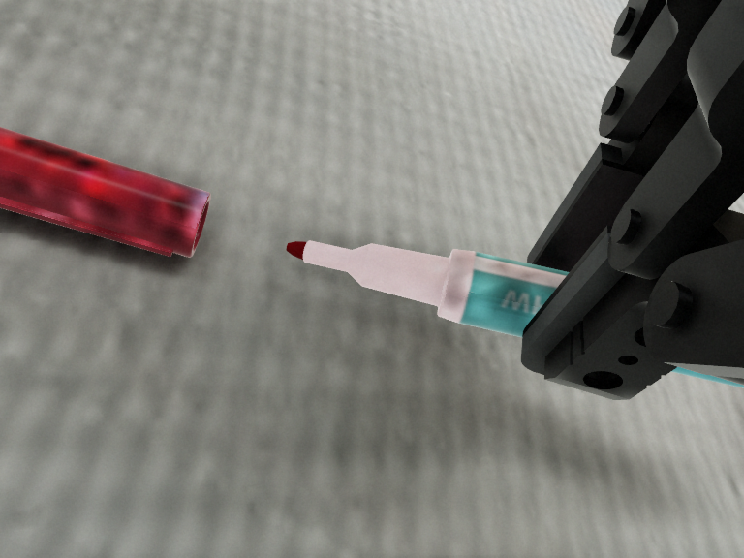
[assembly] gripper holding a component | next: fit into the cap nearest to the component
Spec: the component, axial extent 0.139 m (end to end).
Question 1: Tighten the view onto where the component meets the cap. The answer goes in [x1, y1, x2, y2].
[110, 80, 450, 420]
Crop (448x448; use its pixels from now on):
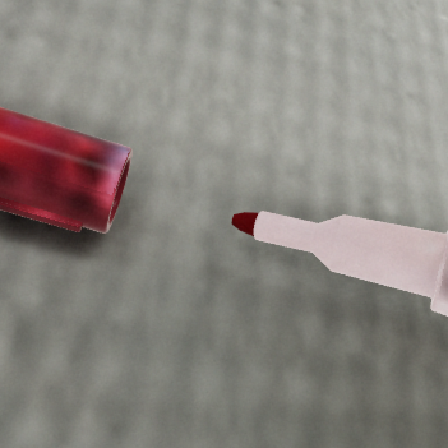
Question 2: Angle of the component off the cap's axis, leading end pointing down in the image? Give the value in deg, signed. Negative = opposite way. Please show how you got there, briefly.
Leading end at (233, 219)
30 mm back along its center line: (400, 256)
If it were straight, that would be at (387, 267)
The difference has a component of 12.8 px up in the image
At about 5.57 px/mm, that's 12.8 / 5.57 = 2.3 mm
Its back end leans asin(2.3 / 30) = 4° that way, so its leading end points down in the image
Final answer: 4
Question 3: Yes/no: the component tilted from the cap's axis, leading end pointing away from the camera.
Yes
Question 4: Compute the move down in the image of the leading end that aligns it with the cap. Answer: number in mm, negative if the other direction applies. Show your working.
Leading end at (233, 219), cap at (119, 191)
Gap along the axis ≈ 19.7 mm
Pushed straight in, it lands at (120, 184)
Its miss has a component of 6.7 px up in the image
Scale that way ≈ 5.85 px/mm
Offset = 6.7 / 5.85 = 1.1 mm
Final answer: 1.1
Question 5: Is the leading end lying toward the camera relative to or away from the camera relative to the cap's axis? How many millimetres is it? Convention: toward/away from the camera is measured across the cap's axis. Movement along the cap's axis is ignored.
Can't tell exactly from this view: somewhere between 14.0 mm toward and 2.0 mm toward. I'd look again from closer, or from another side.
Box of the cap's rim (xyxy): [109, 159, 129, 222]
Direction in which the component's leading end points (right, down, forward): [-0.97, -0.22, 0.10]
